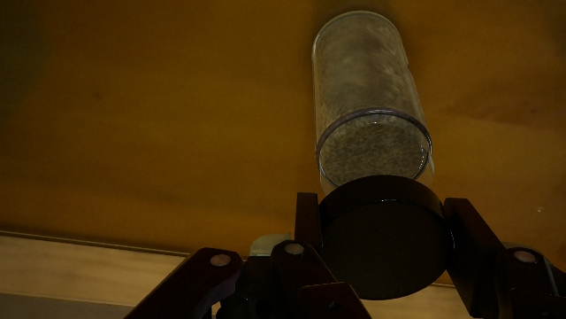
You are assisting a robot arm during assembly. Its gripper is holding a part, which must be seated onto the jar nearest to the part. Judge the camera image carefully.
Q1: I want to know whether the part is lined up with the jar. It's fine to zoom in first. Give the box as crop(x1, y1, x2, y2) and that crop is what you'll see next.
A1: crop(290, 100, 500, 310)
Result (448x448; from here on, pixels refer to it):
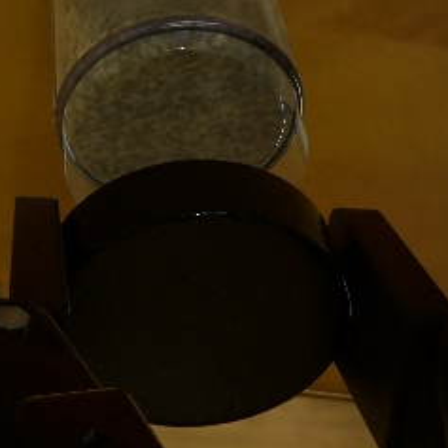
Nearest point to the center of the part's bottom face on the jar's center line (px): (199, 255)
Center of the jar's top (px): (185, 165)
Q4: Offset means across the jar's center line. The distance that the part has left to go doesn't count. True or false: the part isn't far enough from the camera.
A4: False
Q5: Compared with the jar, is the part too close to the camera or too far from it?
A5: Too far
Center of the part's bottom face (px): (186, 272)
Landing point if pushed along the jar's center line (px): (173, 181)
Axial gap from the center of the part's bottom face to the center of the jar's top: 19.6 mm
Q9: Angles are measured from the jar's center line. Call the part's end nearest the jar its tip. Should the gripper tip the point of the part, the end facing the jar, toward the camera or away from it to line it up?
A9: Toward the camera
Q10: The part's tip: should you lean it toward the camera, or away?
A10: toward
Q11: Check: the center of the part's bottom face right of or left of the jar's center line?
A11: Left
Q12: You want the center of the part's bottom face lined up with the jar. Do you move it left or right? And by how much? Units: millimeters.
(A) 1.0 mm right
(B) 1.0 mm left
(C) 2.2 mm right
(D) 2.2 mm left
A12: C
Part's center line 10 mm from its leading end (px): (195, 318)
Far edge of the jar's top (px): (196, 243)
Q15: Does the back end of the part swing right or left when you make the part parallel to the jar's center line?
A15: Left
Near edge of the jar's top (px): (172, 74)
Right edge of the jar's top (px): (309, 148)
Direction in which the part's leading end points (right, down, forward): [0.02, -0.58, 0.82]
